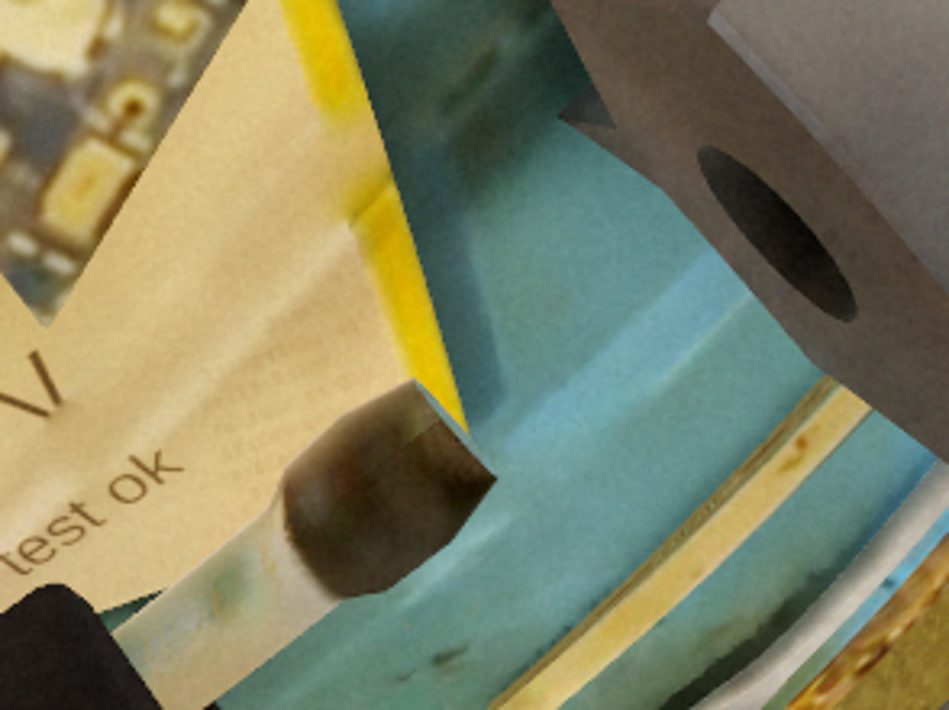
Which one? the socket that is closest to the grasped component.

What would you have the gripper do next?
Shift the grasped component 4.9 mm down in the image and 2.8 mm closer to the camera. Then slide it straight in.
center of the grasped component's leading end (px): (456, 427)
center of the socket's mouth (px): (776, 235)
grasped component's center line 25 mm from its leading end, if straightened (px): (182, 649)
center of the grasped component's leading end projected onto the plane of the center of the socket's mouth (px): (720, 186)
